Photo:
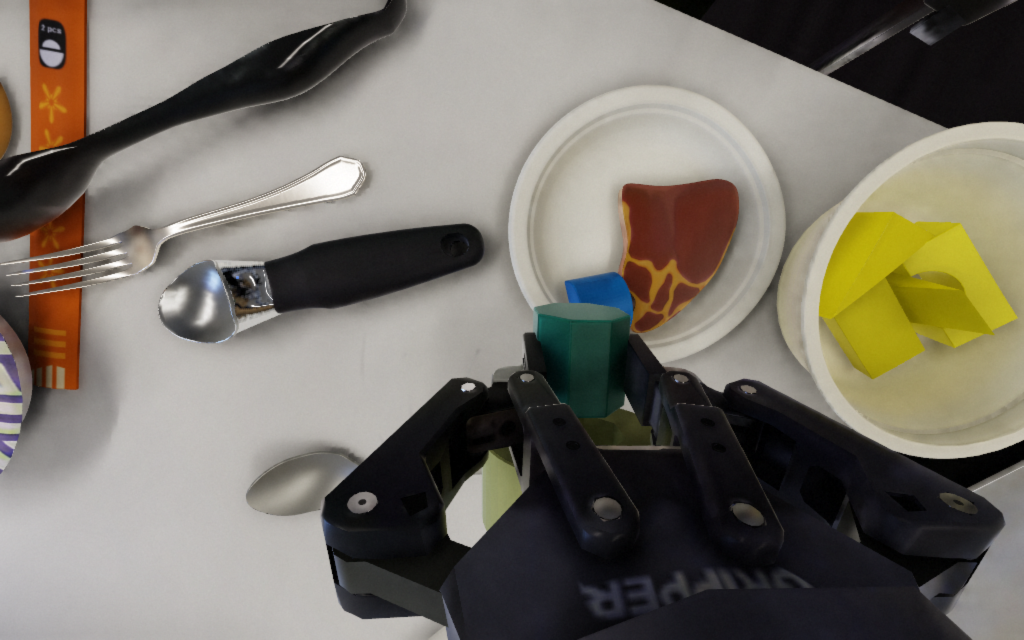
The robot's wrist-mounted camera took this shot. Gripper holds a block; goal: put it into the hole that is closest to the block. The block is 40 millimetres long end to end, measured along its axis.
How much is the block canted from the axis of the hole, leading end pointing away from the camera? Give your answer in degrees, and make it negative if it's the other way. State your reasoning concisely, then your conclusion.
If it were straight, the block would be seen about 71° from end-on
It's seen about 66° from end-on
Its rear end leans 71 - 66 = 5° closer to the camera, so its leading end points farther from the camera
Answer: 5
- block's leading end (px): [576, 399]
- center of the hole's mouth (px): [574, 431]
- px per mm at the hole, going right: 2.3

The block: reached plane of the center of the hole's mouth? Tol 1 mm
no
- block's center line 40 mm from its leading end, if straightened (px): [578, 308]
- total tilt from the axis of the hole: 5 deg
